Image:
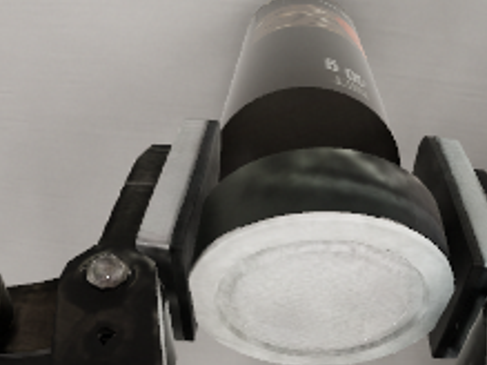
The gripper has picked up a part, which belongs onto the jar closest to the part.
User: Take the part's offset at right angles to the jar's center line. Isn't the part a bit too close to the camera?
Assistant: Yes

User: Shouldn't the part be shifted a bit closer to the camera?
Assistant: No

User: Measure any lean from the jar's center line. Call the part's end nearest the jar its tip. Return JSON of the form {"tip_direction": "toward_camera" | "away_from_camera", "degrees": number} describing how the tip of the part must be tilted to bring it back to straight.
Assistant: {"tip_direction": "away_from_camera", "degrees": 11.4}

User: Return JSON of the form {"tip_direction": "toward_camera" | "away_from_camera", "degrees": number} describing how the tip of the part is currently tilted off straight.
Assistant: {"tip_direction": "toward_camera", "degrees": 11.4}

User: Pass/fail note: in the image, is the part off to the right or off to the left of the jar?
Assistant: Off to the right

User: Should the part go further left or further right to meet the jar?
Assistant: left
